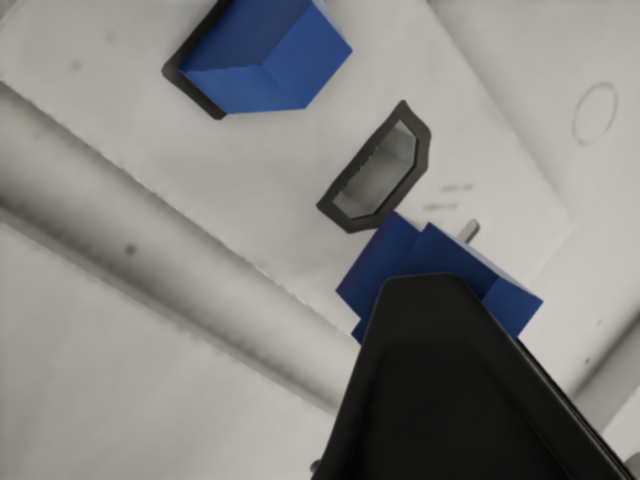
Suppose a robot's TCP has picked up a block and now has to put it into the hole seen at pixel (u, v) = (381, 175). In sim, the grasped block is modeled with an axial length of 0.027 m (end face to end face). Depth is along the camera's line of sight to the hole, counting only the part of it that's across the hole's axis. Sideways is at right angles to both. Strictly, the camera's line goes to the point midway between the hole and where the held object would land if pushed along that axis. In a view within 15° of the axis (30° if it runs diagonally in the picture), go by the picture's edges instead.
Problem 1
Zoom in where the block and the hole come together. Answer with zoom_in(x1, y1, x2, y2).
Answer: zoom_in(180, 80, 520, 420)
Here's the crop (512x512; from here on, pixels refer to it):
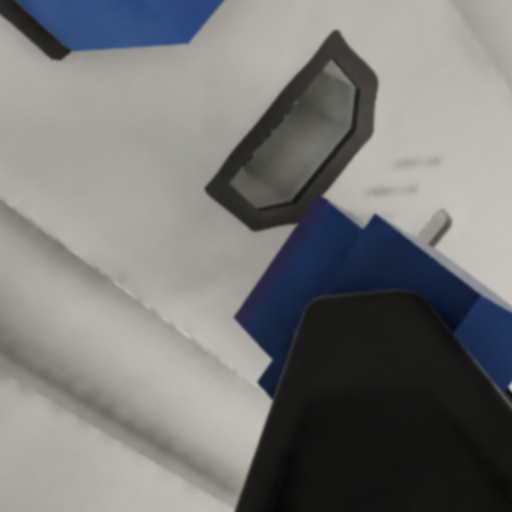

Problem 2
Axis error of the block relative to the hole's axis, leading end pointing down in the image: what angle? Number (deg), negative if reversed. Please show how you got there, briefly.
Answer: Leading end at [298, 268]
10 mm back along its center line: [348, 314]
If it were straight, that would be at [353, 308]
The difference has a component of 7.5 px down in the image
At about 9.59 px/mm, that's 7.5 / 9.59 = 0.8 mm
Its back end leans asin(0.8 / 10) = 5° that way, so its leading end points up in the image
=> -5

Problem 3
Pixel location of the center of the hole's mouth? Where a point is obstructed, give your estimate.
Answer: [304, 144]

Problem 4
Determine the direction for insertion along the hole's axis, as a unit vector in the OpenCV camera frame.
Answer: [-0.52, -0.40, 0.76]

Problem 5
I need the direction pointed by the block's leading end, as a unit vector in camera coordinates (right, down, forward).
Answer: [-0.46, -0.46, 0.75]

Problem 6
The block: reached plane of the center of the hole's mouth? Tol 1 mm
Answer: No

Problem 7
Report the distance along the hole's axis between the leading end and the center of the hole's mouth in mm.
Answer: 8.7 mm

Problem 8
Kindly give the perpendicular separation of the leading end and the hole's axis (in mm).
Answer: 12.2 mm

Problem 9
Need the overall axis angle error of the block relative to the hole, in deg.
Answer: 5 degrees
